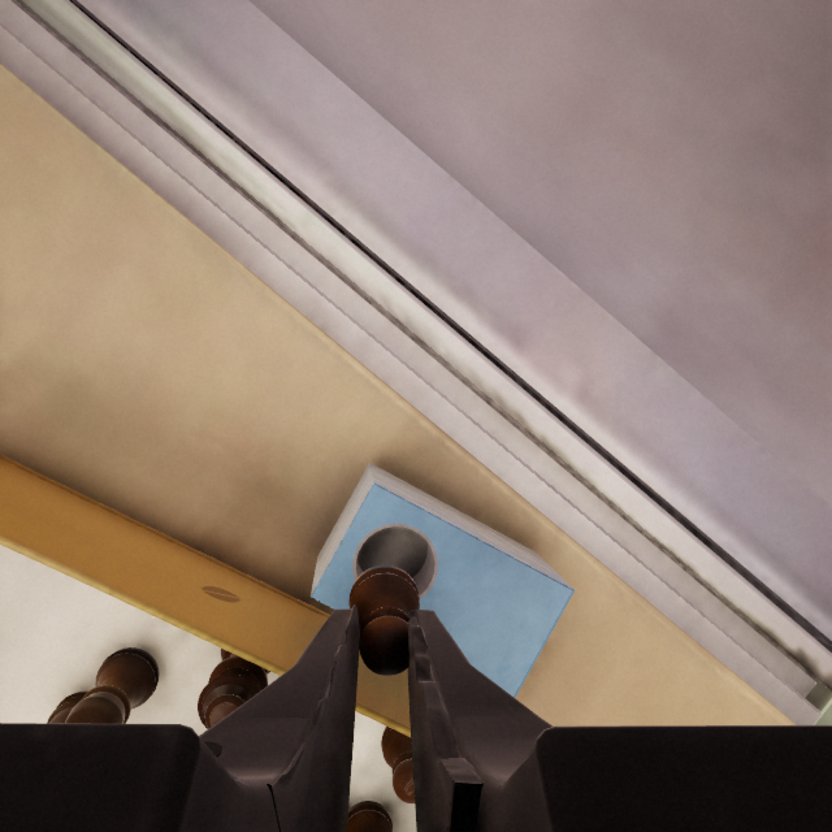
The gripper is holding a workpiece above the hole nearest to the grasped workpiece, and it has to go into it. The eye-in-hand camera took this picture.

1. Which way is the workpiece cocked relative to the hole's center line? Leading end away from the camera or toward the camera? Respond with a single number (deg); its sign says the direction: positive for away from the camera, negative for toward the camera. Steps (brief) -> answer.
Leading end at (383, 594)
20 mm back along its center line: (387, 636)
If it were straight, that would be at (388, 625)
The difference has a component of 10.7 px away from the camera
At about 4.72 px/mm, that's 10.7 / 4.72 = 2.3 mm
Its rear end leans asin(2.3 / 20) = 7° that way, so its leading end points toward the camera
Answer: -7

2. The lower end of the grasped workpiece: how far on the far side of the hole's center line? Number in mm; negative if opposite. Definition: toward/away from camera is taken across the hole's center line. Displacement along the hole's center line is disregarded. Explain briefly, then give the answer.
Leading end at (383, 594), hole at (395, 565)
Gap along the axis ≈ 17.5 mm
Pushed straight in, it lands at (380, 573)
Its miss has a component of 4.2 px away from the camera
Scale that way ≈ 3.76 px/mm
Offset = 4.2 / 3.76 = 1.1 mm
Answer: +1.1

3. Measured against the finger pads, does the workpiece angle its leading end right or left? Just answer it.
left
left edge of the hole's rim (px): (356, 573)
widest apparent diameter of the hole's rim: 79 px
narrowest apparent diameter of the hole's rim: 77 px
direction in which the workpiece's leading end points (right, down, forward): [-0.08, -0.18, 0.98]
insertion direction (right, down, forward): [-0.09, -0.06, 0.99]
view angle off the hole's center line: 16°
